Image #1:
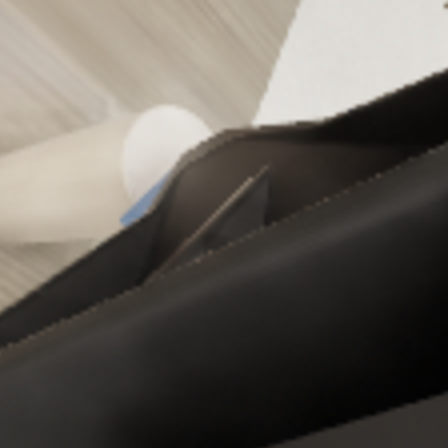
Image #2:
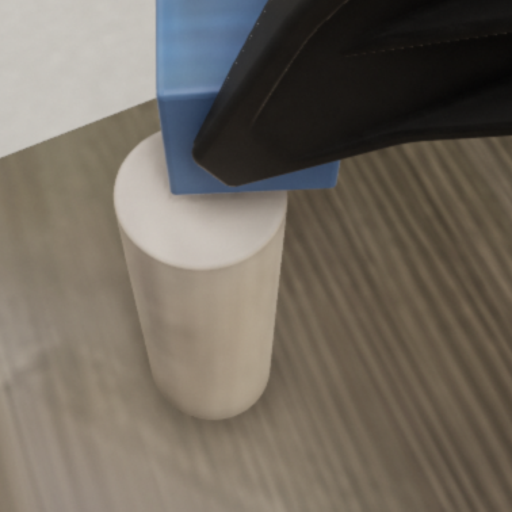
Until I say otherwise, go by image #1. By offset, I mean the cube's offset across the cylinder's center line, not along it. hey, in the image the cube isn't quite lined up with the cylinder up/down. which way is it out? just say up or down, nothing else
down
